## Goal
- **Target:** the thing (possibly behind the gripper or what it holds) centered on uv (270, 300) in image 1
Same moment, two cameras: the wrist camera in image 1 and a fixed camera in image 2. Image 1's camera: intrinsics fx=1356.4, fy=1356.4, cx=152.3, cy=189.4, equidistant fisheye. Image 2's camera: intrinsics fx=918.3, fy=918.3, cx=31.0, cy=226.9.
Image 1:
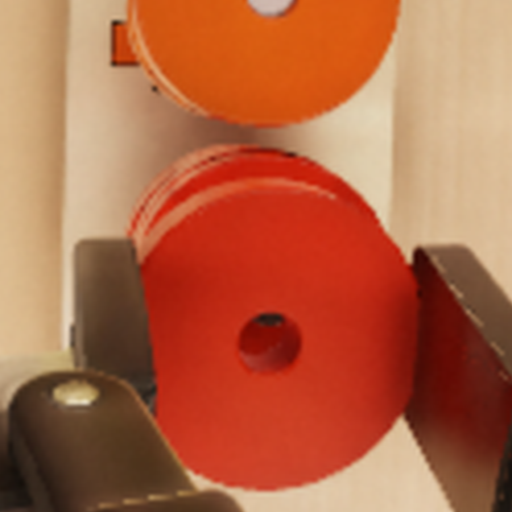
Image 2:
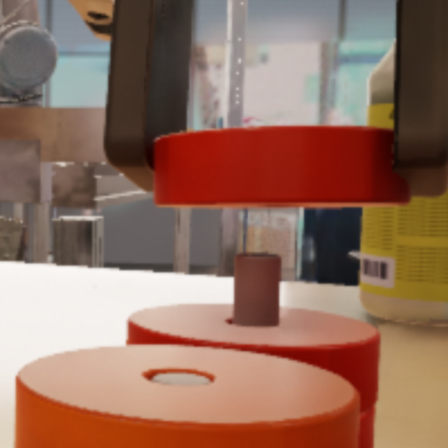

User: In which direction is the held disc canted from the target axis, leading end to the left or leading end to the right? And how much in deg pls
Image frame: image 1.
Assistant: Left, 3 deg
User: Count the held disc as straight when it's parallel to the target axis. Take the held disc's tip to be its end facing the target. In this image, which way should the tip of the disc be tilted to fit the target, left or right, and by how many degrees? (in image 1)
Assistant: Right, 3 degrees
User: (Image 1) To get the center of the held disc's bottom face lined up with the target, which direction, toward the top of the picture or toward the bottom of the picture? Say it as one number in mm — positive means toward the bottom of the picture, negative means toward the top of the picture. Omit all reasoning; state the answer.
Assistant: -2
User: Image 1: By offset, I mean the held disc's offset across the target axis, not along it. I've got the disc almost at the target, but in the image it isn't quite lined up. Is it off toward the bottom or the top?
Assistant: bottom
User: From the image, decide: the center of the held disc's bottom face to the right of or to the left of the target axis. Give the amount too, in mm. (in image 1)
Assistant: Left, 2 mm
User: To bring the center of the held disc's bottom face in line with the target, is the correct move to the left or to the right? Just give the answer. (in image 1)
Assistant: Right
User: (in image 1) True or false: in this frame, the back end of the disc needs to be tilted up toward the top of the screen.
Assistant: True
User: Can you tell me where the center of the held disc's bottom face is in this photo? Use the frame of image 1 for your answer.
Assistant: [260, 325]
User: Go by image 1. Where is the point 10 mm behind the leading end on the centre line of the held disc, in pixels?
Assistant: [275, 343]
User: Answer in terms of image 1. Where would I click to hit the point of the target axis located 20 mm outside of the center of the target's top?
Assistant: [295, 324]
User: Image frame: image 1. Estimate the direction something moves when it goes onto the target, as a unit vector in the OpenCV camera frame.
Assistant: [-0.05, -0.06, 1.00]
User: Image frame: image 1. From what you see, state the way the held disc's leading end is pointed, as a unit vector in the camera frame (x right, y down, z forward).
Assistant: [-0.10, -0.11, 0.99]
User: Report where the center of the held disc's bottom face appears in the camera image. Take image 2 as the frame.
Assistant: [277, 206]
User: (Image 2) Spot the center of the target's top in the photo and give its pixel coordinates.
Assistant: [258, 254]
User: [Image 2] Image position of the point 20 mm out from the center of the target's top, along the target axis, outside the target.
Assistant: [263, 120]
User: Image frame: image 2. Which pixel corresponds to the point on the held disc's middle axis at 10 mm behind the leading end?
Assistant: [277, 139]
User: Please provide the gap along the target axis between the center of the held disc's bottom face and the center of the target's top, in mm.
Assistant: 7 mm
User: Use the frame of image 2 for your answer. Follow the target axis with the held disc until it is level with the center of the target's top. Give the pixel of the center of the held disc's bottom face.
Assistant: [276, 254]
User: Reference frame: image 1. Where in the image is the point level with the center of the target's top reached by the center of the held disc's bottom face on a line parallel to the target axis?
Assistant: [253, 316]
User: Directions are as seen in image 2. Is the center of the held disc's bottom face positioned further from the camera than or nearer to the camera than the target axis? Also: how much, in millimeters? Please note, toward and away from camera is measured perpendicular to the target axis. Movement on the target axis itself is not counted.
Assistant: Further, 2 mm
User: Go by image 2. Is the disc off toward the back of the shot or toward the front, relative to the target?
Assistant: Toward the back
